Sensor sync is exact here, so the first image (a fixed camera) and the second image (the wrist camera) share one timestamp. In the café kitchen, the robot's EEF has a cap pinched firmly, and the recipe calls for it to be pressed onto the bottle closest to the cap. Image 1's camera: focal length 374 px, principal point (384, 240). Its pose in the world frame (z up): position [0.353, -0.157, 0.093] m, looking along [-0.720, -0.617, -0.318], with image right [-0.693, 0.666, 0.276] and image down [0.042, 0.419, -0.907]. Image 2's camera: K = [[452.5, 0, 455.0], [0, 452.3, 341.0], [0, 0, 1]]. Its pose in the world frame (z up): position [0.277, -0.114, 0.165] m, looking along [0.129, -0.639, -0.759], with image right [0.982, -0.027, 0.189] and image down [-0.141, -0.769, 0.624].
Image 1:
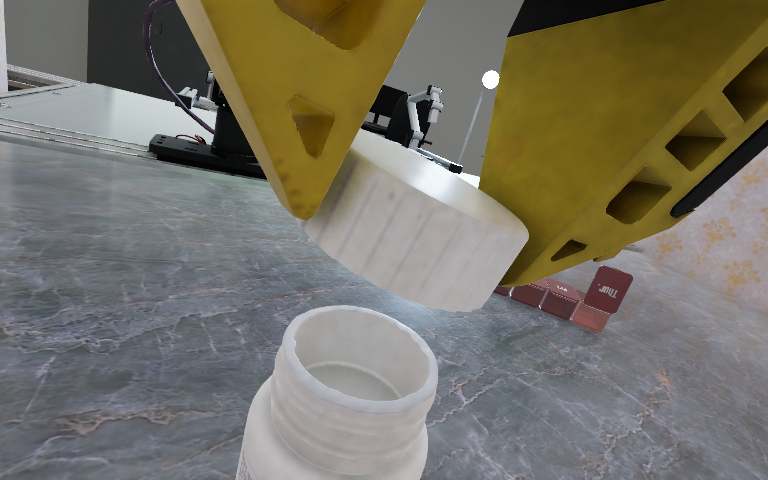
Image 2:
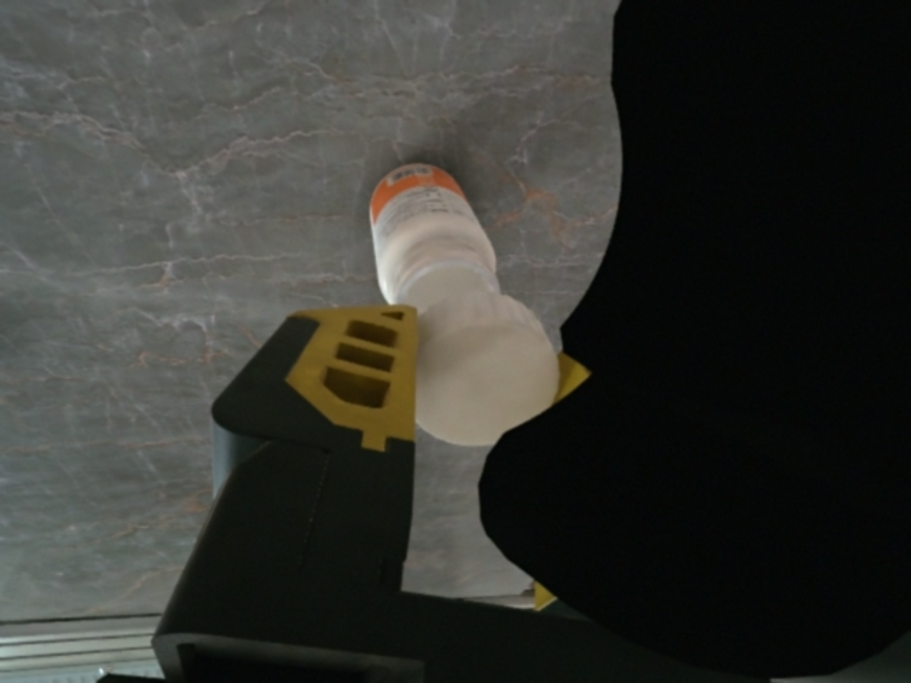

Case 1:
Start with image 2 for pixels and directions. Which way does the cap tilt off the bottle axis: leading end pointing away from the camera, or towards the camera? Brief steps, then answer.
If it were straight, the cap would be seen about 43° from end-on
It's seen about 33° from end-on
Its rear end leans 43 - 33 = 10° towards the camera, so its leading end points away from the camera
So: away

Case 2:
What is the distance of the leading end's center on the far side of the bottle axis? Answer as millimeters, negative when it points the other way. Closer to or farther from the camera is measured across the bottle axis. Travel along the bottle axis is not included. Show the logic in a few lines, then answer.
Image 2: leading end at (475, 357), bottle at (449, 307)
Image 1: leading end at (392, 240), bottle at (363, 347)
Let g be the gap along the axis, d the offset away from image 2's camera, and s the offset to the right in image 2
s ≈ 2.7 mm
In image 2 it looks 15.8 mm out along the axis: 0.59 g + 0.81 d - 0.01 s = 15.8
In image 1 it looks -0.9 mm across the axis (right is positive): -0.9 d - 0.43 s = -0.9
Solving: g = 27.2 mm, d = -0.3 mm
So: -0.3

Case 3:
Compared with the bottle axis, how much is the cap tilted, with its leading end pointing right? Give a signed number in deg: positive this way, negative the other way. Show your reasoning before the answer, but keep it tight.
Leading end at (475, 357)
10 mm back along its center line: (479, 377)
If it were straight, that would be at (483, 381)
The difference has a component of 2.3 px left
At about 3.73 px/mm, that's 2.3 / 3.73 = 0.6 mm
Its rear end leans asin(0.6 / 10) = 3° that way, so its leading end points right
So: 3
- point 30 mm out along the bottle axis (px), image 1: (402, 224)
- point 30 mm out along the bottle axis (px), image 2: (468, 367)
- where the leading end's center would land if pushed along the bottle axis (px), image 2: (456, 304)
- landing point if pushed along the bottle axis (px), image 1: (357, 352)
